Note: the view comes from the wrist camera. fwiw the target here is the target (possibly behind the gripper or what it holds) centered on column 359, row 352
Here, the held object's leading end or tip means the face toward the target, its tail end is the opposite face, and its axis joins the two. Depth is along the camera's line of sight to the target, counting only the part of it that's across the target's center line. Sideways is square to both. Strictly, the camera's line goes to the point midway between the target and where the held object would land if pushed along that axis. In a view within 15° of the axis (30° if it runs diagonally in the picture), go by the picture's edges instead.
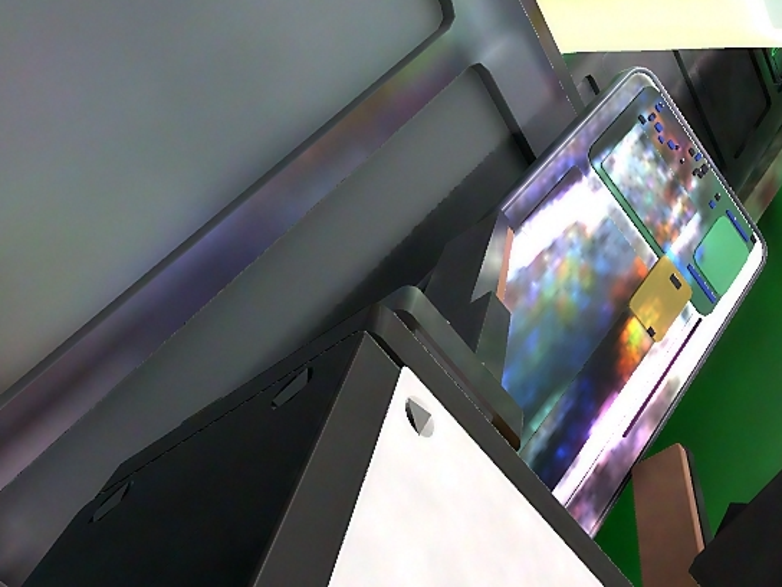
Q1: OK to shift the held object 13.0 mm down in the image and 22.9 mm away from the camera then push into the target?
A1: No. That move goes the wrong way. Swing the held object's tail end 6 deg down in the image and 13 deg away from the camera, pivoting on its leading end. Shift the held object 13.0 mm down in the image and 22.9 mm toward the camera. Then slide it straight in.
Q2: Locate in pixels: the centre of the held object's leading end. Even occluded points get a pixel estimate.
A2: (543, 357)
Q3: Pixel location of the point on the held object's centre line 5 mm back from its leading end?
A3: (554, 358)
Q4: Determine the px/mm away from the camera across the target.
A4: 2.9
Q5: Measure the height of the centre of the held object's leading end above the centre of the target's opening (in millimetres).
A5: 46.6
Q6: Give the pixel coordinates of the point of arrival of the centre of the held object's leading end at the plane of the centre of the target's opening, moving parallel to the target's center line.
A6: (433, 327)
